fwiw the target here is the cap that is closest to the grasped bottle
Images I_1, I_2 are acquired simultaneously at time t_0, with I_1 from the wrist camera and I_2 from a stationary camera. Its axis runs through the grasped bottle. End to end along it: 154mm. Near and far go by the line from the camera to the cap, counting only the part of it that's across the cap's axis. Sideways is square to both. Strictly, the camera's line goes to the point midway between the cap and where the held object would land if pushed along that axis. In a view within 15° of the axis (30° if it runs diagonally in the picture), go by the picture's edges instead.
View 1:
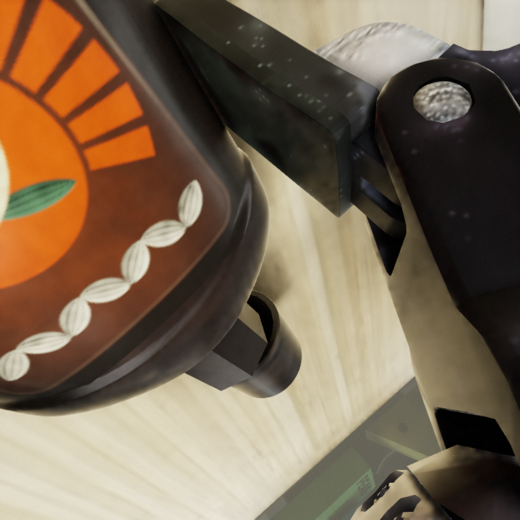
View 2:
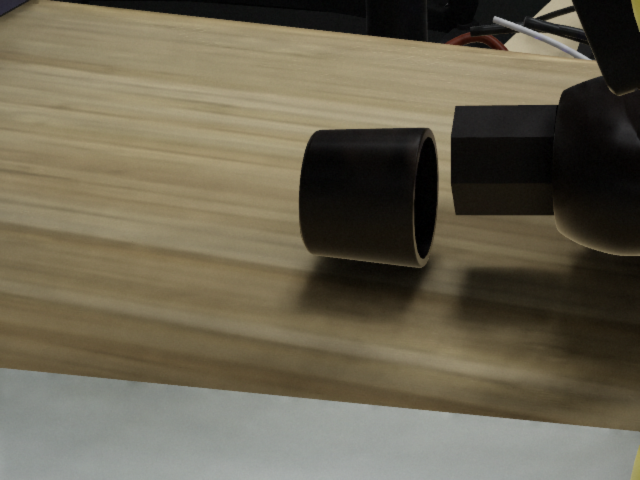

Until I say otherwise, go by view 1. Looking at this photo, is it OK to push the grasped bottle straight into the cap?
No. Swing the grasped bottle's tail end 3° toward the top of the picture, pivoting on its leading end. Move the grasped bottle 4.7 mm toward the top of the picture and 7.3 mm to the far side. Then guide it straight in.
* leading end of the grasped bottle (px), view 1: (227, 345)
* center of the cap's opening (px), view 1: (234, 331)
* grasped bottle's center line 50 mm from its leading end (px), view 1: (103, 259)
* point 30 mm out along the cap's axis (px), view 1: (182, 283)
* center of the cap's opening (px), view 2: (426, 198)
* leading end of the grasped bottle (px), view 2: (458, 160)
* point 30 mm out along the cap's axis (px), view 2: (559, 204)
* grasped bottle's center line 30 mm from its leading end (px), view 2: (593, 159)
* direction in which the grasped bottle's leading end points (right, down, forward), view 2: [-0.98, 0.00, 0.21]
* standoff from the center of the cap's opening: 7.0 mm
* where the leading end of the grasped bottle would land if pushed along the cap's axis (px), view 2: (428, 159)
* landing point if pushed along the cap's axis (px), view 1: (238, 354)
